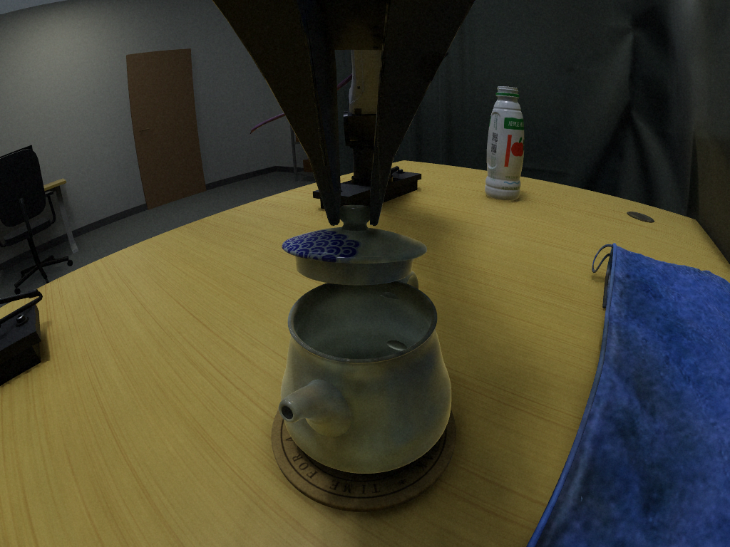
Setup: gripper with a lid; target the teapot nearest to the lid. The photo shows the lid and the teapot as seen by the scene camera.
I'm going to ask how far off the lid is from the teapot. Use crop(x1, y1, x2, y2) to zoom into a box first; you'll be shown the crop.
crop(230, 120, 510, 400)
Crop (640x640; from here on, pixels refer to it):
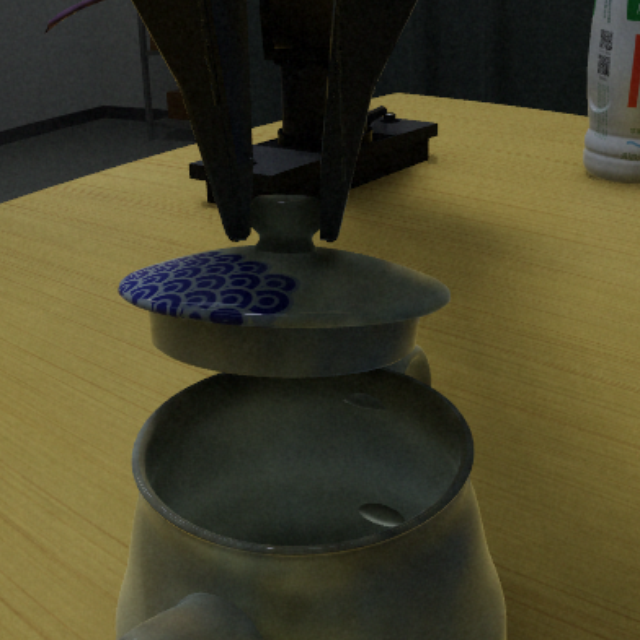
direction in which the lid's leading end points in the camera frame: [-0.03, 0.96, 0.26]
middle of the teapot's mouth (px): [302, 437]
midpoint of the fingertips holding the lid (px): [283, 242]

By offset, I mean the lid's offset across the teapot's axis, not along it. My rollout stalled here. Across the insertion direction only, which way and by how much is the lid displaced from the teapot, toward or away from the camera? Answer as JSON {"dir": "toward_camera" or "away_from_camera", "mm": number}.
{"dir": "away_from_camera", "mm": 18.3}
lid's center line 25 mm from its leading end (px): [286, 212]
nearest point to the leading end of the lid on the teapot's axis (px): [299, 386]

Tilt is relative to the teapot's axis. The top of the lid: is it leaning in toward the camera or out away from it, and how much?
Out away from the camera, 12.1 degrees

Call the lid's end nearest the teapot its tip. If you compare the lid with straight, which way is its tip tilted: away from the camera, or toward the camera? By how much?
Toward the camera, 12.1 degrees
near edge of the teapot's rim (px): [309, 543]
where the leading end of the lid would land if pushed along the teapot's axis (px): [286, 387]
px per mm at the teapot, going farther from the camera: 3.0
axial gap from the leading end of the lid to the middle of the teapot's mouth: 10.7 mm
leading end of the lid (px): [283, 340]

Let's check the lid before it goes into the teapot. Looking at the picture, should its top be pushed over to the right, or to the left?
Left
